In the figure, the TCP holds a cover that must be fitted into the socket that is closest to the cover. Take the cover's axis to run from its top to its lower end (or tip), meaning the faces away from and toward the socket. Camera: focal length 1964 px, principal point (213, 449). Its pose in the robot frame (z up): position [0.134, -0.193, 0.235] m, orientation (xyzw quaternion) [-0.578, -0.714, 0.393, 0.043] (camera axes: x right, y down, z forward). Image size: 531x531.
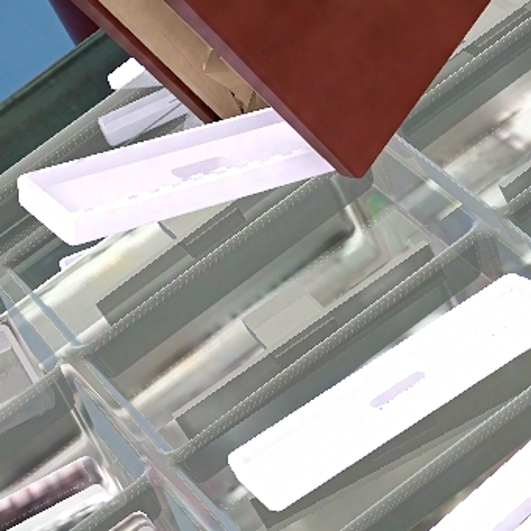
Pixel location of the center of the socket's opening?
(274, 291)

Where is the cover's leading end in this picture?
(202, 181)

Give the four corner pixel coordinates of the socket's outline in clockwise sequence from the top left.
(82, 356), (373, 140), (477, 221), (165, 454)

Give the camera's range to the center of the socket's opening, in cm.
21.4 cm

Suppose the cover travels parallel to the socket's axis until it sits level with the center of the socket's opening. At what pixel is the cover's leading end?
(271, 304)

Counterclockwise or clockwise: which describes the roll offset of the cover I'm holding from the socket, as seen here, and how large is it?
Counterclockwise, 3.5°.

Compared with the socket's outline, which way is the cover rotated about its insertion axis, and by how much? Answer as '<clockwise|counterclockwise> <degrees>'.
counterclockwise 3.5

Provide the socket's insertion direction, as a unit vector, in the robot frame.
[0.00, 0.00, -1.00]

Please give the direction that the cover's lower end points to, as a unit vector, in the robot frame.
[0.37, -0.22, -0.90]

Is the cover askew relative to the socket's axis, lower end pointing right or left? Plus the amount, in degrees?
Left, 24.0°

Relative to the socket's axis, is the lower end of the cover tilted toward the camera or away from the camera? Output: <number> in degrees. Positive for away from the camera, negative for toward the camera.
-9.2

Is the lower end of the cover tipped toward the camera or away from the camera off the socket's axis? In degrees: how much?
Toward, 9.2°

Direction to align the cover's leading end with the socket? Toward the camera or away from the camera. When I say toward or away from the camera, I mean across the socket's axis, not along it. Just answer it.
Away

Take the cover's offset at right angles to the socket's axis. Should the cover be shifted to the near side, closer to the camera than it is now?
No

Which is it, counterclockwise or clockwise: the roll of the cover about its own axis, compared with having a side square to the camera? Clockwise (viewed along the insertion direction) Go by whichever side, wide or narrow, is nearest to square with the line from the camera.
Counterclockwise
